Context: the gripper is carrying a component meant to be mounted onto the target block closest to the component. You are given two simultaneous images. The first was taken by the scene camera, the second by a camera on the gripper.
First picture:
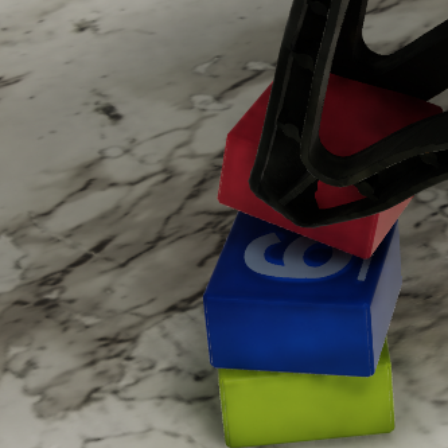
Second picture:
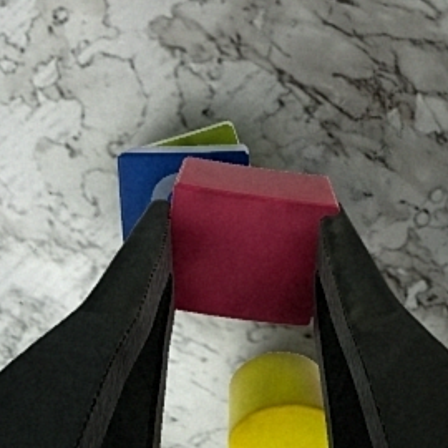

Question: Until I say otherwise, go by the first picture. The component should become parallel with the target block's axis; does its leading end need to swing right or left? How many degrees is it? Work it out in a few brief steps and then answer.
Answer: Leading end at (324, 188)
10 mm back along its center line: (333, 143)
If it were straight, that would be at (320, 140)
The difference has a component of 11.9 px right
At about 5.68 px/mm, that's 11.9 / 5.68 = 2.1 mm
Its rear end leans asin(2.1 / 10) = 12° that way, so its leading end points left
Answer: 12° right

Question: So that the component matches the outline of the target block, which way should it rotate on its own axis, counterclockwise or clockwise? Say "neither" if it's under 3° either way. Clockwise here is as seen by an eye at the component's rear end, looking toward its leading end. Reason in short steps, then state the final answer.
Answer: Across its leading end, its midline runs from (250, 160) to (400, 217)
Matched to the target block, that would run from (244, 169) to (404, 208)
So it's rolled about 12° clockwise
Answer: Counterclockwise

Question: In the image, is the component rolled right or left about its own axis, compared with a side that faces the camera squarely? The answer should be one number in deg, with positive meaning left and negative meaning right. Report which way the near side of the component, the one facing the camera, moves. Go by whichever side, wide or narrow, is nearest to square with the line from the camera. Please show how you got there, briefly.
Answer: Across its leading end, its midline runs from (250, 160) to (400, 217)
Square to the camera, that would run from (243, 173) to (405, 204)
So it's rolled about 17° left
Answer: 17

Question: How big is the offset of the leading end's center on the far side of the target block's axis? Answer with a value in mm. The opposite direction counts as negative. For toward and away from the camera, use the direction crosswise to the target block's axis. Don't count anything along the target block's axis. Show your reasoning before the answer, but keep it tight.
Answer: The first picture: leading end at (324, 188), target block at (301, 253)
The second picture: leading end at (246, 226), target block at (185, 215)
Let g be the gap along the axis, d the offset away from the first picture's camera, and s the offset to the right in the first picture
s ≈ 4.9 mm
In the first picture it looks 11.2 mm out along the axis: 0.84 g + 0.54 d = 11.2
In the second picture it looks 13.1 mm across the axis (right is positive): 0.79 d + 0.61 s = 13.1
Solving: g = 5.1 mm, d = 12.8 mm
Answer: 12.8

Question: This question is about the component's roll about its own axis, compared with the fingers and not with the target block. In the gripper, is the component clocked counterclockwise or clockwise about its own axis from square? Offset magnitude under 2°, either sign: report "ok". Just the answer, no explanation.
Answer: Clockwise

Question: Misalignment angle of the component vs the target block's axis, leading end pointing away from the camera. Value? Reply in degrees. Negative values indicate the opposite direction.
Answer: 6

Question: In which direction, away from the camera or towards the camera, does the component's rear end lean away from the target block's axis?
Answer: Towards
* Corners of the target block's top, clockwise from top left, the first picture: (238, 204), (399, 212), (369, 306), (199, 296)
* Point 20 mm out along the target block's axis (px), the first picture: (293, 155)
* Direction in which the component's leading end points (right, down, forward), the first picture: [-0.16, 0.78, 0.61]
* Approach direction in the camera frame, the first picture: [0.05, 0.84, 0.54]
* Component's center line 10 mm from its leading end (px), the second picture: (246, 249)
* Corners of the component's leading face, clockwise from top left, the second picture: (184, 154), (329, 175), (303, 287), (169, 269)
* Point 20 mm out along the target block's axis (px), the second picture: (175, 240)
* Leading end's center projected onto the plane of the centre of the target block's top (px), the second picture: (246, 220)
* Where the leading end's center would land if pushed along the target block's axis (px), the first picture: (326, 213)

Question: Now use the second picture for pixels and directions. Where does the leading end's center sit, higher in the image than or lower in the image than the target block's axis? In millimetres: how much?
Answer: 1.0 mm lower

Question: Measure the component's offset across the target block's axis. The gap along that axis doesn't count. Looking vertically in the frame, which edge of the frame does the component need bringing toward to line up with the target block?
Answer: The top edge
